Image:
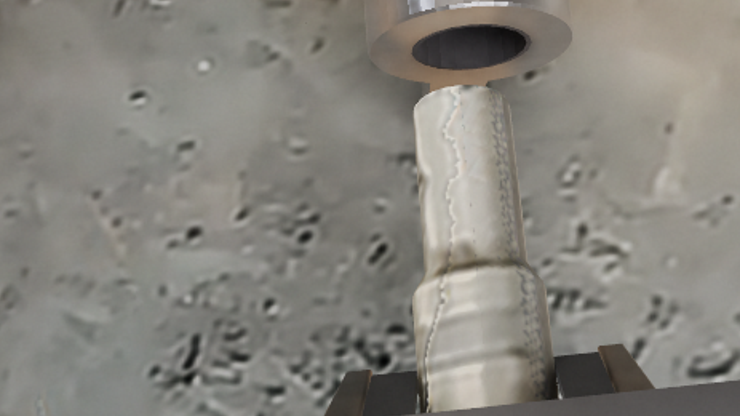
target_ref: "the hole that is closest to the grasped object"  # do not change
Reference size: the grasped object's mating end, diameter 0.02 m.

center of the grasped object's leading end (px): [460, 106]
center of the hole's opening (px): [471, 48]
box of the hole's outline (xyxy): [416, 26, 526, 68]
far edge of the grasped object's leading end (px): [463, 127]
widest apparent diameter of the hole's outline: 110 px
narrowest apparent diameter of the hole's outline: 41 px
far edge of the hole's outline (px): [473, 67]
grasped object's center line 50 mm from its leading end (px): [487, 373]
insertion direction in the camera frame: [-0.10, -0.96, 0.26]
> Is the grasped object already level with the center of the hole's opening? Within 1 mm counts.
no
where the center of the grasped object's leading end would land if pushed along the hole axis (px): [455, 49]
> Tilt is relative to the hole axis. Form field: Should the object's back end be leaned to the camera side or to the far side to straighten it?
The back end should be leaned 8° to the far side.
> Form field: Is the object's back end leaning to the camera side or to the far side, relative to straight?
The back end leans 8° to the camera side.
